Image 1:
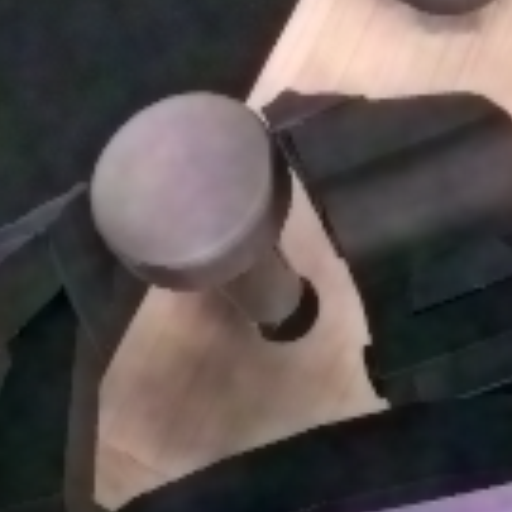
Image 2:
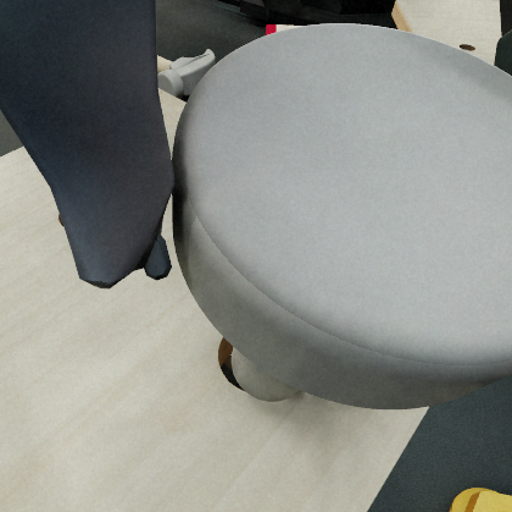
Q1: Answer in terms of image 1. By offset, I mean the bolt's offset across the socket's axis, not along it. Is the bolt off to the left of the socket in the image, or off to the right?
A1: It's off to the left.

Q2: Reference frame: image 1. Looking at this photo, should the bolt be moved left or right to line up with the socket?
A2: It should be moved right.

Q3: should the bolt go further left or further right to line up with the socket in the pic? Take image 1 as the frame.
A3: further right

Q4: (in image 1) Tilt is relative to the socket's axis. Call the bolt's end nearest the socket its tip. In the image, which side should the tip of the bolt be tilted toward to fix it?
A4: Left

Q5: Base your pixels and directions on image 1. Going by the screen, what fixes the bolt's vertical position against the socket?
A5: Bring it lower

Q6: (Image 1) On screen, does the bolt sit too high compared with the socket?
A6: Yes

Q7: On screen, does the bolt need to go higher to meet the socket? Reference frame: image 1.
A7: No

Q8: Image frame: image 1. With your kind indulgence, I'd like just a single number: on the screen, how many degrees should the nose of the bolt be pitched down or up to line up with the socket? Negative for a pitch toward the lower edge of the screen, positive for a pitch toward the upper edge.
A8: +8°
